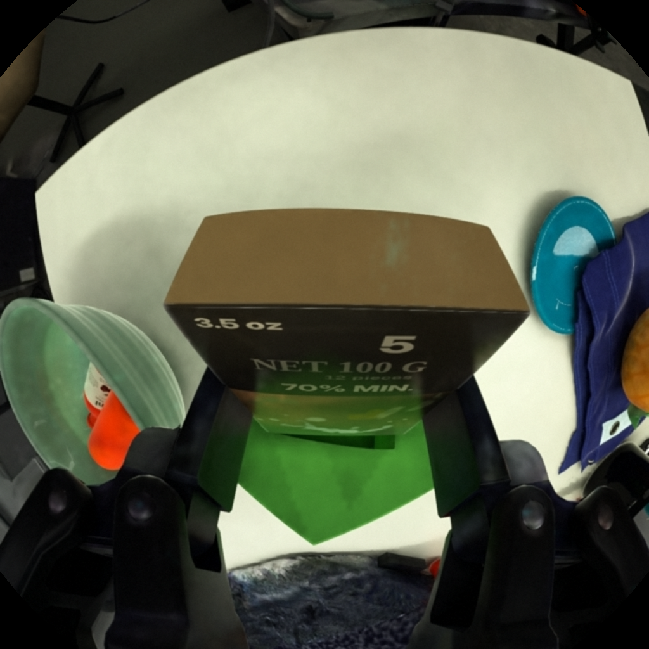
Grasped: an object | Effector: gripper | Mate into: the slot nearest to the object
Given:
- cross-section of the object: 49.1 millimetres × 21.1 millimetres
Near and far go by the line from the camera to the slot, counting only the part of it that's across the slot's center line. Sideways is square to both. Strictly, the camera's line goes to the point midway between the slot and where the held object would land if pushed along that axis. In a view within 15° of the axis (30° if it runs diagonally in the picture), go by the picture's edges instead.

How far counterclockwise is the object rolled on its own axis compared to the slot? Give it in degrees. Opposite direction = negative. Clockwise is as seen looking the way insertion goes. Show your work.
Across its leading end, its midline runs from (269, 406) to (403, 408)
Matched to the slot, that would run from (270, 398) to (403, 415)
So it's rolled about 7° counterclockwise
Answer: +7
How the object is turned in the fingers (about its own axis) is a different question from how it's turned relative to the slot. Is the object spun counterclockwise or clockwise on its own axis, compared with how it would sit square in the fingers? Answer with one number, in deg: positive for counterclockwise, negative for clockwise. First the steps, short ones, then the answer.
Across its leading end, its midline runs from (269, 406) to (403, 408)
Square in the fingers, that would run from (269, 404) to (403, 409)
So it's rolled about 1° counterclockwise
Answer: +1
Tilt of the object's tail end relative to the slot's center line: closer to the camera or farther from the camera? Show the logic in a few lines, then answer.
Leading end at (336, 408)
50 mm back along its center line: (345, 339)
If it were straight, that would be at (374, 322)
The difference has a component of 24.5 px closer to the camera
At about 3.74 px/mm, that's 24.5 / 3.74 = 6.6 mm
Its tail end leans asin(6.6 / 50) = 8° that way, so its leading end points farther from the camera
Answer: closer
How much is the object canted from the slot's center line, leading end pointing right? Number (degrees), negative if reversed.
+5
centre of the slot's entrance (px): (333, 415)
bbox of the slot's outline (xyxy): [262, 378, 396, 452]
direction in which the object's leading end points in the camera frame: [0.01, 0.55, 0.84]
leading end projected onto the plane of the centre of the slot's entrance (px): (333, 416)
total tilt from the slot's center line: 9°
